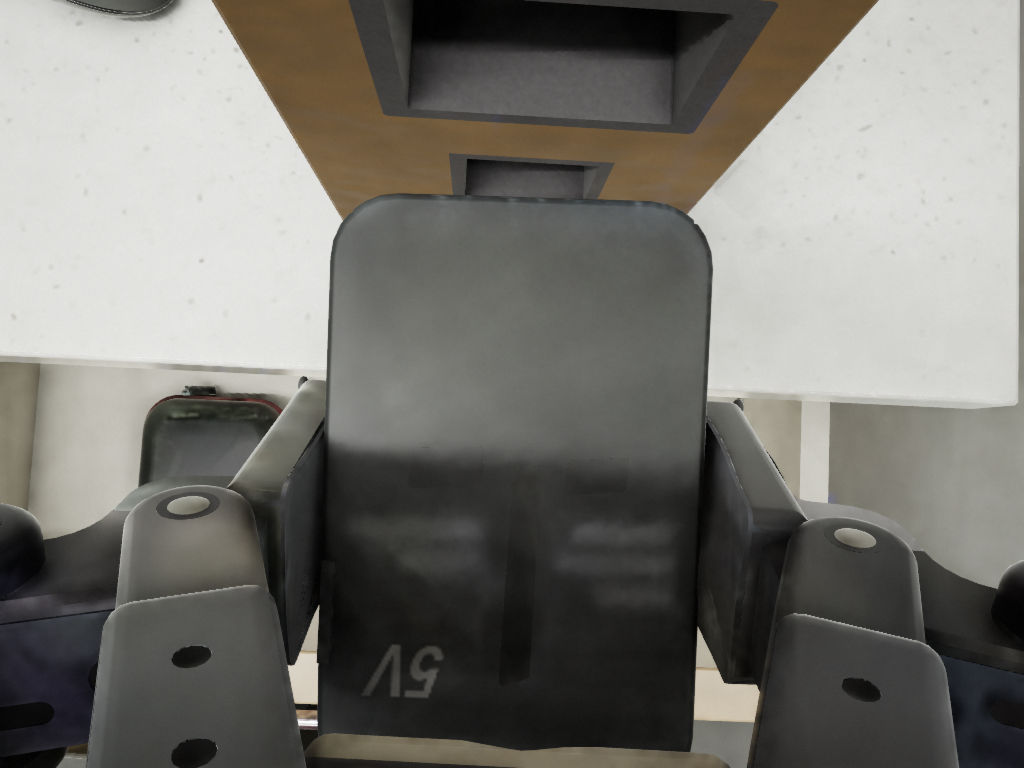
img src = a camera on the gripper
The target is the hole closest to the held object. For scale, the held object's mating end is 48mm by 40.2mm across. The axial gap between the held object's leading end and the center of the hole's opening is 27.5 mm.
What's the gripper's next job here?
Swing the held object's rear end 6° toward the camera, pivoting on its leading end. Move the held object 3 mm right and 10 mm away from the camera. Then guide it straight in.
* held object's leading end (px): (524, 218)
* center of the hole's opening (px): (548, 68)
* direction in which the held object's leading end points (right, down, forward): [0.04, -1.00, -0.03]
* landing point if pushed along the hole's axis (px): (532, 36)
